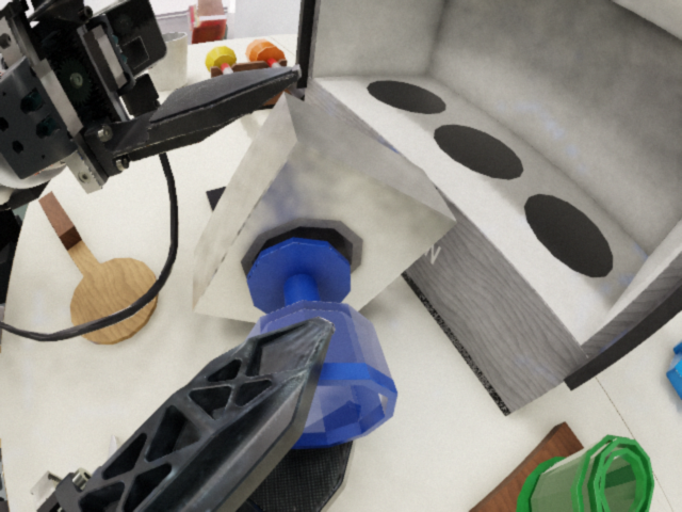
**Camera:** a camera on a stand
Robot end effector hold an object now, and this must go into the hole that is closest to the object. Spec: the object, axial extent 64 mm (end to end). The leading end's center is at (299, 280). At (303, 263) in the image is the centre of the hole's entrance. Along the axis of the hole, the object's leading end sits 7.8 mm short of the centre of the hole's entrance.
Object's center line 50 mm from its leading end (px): (316, 381)
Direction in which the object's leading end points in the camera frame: [-0.19, -0.58, 0.79]
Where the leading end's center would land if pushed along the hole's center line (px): (296, 266)
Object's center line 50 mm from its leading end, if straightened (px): (324, 395)
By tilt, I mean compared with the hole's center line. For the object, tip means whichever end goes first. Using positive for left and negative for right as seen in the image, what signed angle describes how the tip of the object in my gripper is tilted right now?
-2°
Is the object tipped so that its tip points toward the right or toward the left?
Its tip points toward the right.
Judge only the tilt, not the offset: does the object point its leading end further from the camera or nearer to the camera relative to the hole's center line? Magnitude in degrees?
Further, 14°
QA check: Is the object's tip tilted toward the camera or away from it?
The tip is tilted 14° away from the camera.
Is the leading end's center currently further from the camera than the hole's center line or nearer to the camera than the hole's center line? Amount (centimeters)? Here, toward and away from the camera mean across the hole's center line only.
Further, 0.1 cm
